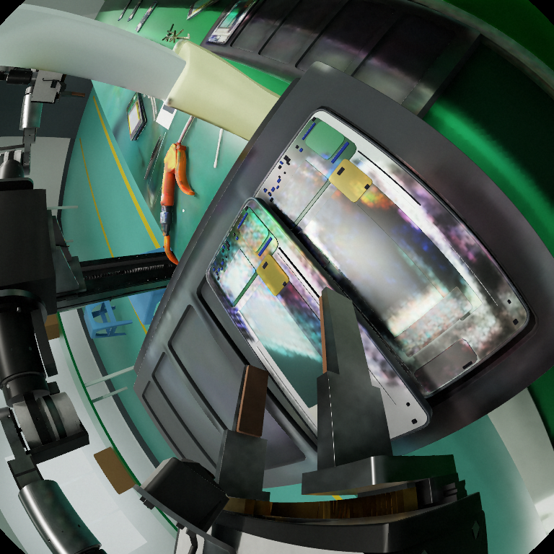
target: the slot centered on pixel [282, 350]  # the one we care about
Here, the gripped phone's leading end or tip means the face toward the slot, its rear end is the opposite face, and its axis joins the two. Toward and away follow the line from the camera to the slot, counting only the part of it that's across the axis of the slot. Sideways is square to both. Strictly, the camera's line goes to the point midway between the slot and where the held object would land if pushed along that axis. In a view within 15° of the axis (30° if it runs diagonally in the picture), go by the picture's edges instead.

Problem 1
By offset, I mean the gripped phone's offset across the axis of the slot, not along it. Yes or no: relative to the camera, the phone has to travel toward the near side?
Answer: No
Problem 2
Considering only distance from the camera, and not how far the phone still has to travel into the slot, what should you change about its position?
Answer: Move it farther from the camera
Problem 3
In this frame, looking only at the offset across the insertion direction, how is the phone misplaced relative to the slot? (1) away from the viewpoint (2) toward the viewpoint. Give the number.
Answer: 2
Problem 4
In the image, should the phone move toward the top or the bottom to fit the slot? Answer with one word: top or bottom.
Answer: bottom
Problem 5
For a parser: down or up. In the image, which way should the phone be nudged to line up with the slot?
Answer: down
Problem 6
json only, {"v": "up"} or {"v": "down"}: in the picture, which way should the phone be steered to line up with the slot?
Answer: {"v": "down"}
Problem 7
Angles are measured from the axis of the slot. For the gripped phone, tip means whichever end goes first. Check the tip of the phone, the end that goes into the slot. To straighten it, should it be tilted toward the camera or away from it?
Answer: Away from it
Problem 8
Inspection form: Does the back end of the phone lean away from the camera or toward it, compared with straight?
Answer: The back end leans 4° away from the camera.
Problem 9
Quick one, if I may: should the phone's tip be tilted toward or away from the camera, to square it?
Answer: Away
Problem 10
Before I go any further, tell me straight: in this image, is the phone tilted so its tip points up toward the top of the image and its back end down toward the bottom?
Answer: No
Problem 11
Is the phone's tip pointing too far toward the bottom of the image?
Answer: Yes
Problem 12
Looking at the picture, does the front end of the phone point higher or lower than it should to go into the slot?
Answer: lower
